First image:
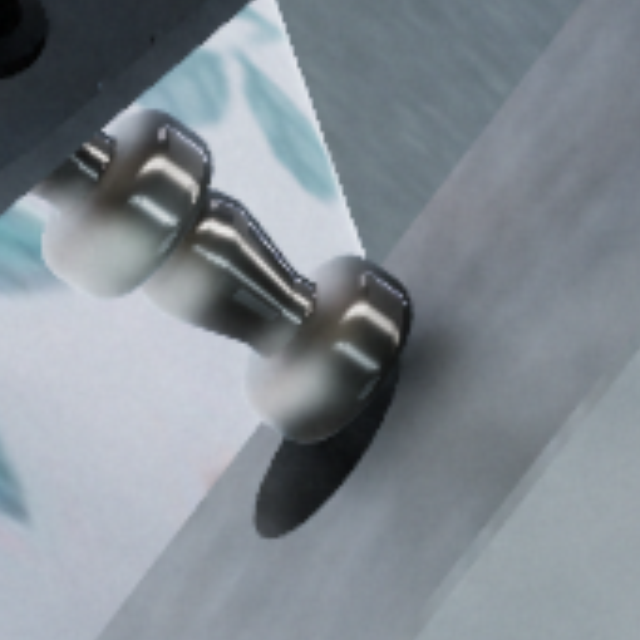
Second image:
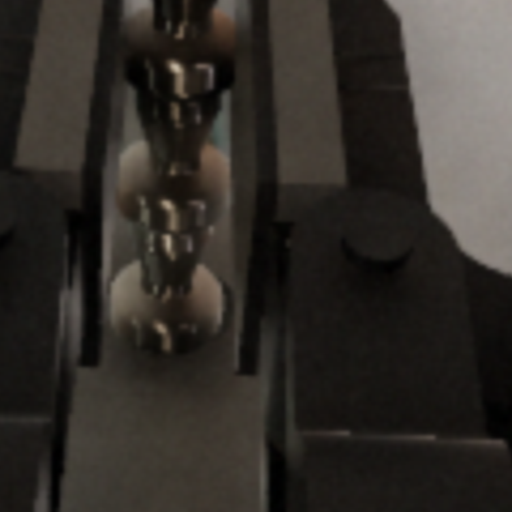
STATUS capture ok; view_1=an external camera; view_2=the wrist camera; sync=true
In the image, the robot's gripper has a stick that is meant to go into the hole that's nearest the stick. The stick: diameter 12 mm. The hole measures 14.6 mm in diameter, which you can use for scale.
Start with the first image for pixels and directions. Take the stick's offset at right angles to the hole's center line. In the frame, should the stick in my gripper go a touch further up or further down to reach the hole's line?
down
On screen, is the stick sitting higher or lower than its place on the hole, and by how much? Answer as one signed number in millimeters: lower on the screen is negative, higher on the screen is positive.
+4.7 mm
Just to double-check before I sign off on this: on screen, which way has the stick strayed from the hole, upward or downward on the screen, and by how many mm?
Upward, 4.7 mm
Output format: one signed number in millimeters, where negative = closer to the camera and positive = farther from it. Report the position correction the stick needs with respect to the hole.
2.6
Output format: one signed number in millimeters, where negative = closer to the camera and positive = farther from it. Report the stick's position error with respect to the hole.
-2.6
